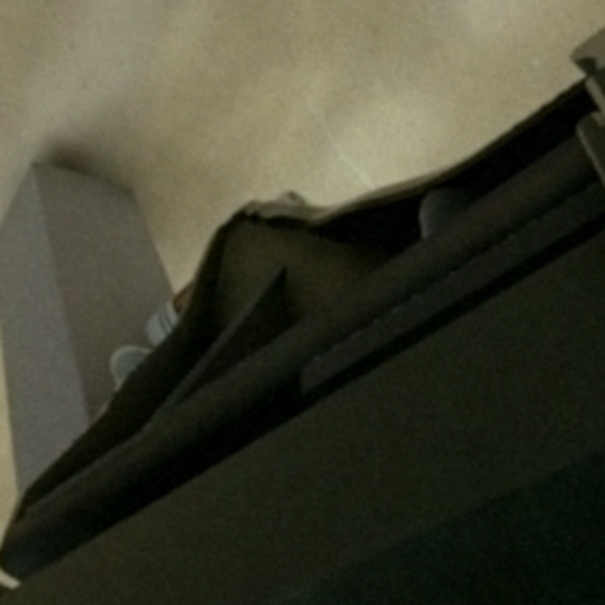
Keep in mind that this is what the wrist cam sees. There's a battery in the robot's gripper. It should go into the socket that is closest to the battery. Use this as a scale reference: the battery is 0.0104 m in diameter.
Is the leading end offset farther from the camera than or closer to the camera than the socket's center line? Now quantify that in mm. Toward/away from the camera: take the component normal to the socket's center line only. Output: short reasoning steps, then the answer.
Leading end at [164, 341], socket at [147, 377]
Gap along the axis ≈ 4.7 mm
Pushed straight in, it lands at [154, 358]
Its miss has a component of 19.7 px farther from the camera
Scale that way ≈ 2.97 px/mm
Offset = 19.7 / 2.97 = 6.6 mm
Final answer: Farther, 6.6 mm
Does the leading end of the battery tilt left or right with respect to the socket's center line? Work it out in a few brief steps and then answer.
Leading end at [164, 341]
30 mm back along its center line: [261, 248]
If it were straight, that would be at [231, 228]
The difference has a component of 36.2 px right
At about 5.12 px/mm, that's 36.2 / 5.12 = 7.1 mm
Its back end leans asin(7.1 / 30) = 14° that way, so its leading end points left
Final answer: Left
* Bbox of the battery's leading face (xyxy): [145, 320, 182, 363]
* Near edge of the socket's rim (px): [135, 397]
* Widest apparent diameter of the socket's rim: 73 px
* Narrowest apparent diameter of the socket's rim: 45 px
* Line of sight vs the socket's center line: 54°
